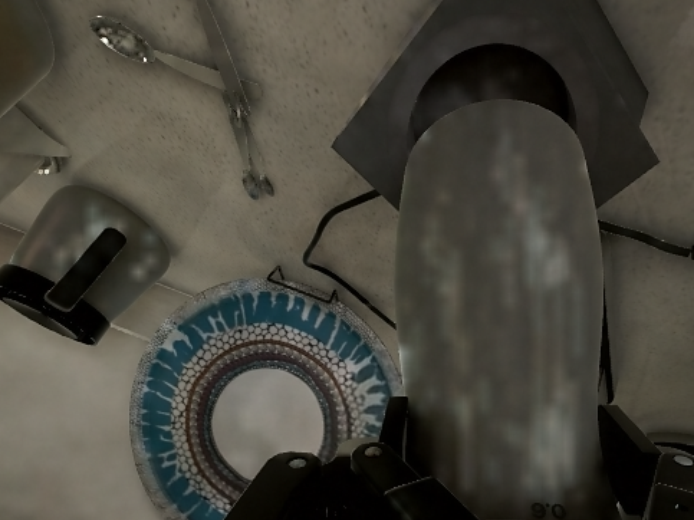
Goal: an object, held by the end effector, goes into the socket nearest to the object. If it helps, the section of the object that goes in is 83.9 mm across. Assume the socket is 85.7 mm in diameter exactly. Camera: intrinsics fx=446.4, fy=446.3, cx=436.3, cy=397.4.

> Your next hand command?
Swing the object's rear end 23 degrees nearer to the camera, pivoting on its leading end. Then push it straight in.
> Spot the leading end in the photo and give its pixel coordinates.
(492, 178)
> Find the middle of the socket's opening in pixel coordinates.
(490, 148)
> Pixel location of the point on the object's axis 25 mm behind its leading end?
(493, 223)
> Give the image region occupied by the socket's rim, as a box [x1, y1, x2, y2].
[406, 43, 576, 228]
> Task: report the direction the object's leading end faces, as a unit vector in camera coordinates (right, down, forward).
[0.02, -0.94, 0.33]
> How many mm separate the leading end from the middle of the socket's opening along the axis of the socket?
36.4 mm
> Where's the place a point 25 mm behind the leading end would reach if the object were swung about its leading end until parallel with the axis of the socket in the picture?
(493, 203)
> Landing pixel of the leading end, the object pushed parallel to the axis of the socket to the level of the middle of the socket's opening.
(491, 149)
